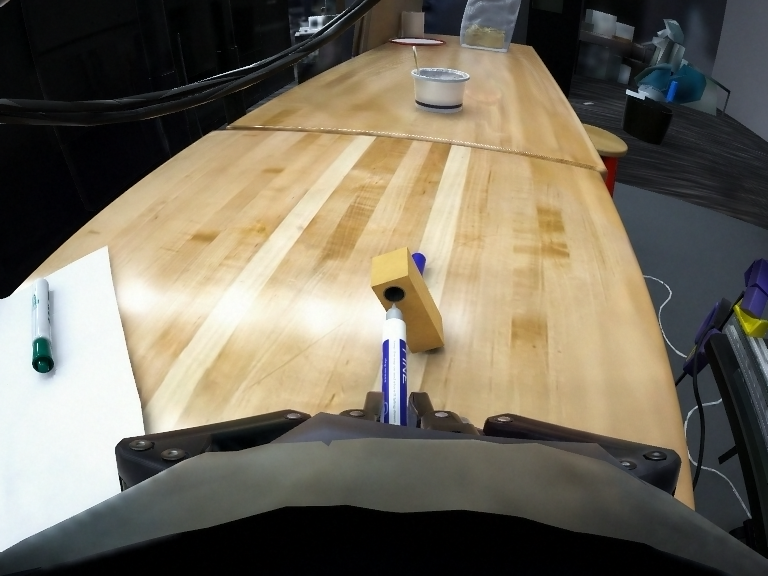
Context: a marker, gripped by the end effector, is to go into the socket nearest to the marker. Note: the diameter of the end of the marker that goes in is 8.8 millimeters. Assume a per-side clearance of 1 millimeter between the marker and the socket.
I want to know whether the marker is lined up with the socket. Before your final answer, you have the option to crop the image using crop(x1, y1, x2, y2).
crop(330, 270, 430, 370)
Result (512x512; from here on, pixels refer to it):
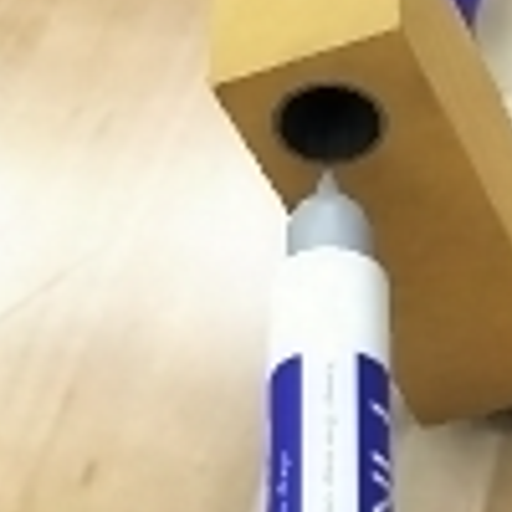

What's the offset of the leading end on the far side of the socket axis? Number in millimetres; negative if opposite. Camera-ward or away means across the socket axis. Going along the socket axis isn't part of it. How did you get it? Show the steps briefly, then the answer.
Leading end at (328, 173), socket at (329, 124)
Gap along the axis ≈ 3.8 mm
Pushed straight in, it lands at (328, 148)
Its miss has a component of 23.5 px away from the camera
Scale that way ≈ 6.94 px/mm
Offset = 23.5 / 6.94 = 3.4 mm
Final answer: +3.4

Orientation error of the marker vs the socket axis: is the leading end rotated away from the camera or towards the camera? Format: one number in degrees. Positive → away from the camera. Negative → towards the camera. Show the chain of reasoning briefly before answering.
If it were straight, the marker would be seen about 44° from end-on
It's seen about 48° from end-on
Its tail end leans 48 - 44 = 4° away from the camera, so its leading end points towards the camera
Final answer: -4
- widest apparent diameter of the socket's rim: 102 px
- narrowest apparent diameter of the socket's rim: 74 px
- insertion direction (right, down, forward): [0.02, -0.67, 0.74]
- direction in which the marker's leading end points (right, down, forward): [0.01, -0.72, 0.69]
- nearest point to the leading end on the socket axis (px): (329, 149)
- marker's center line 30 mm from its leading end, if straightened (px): (325, 397)
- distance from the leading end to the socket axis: 3.4 mm
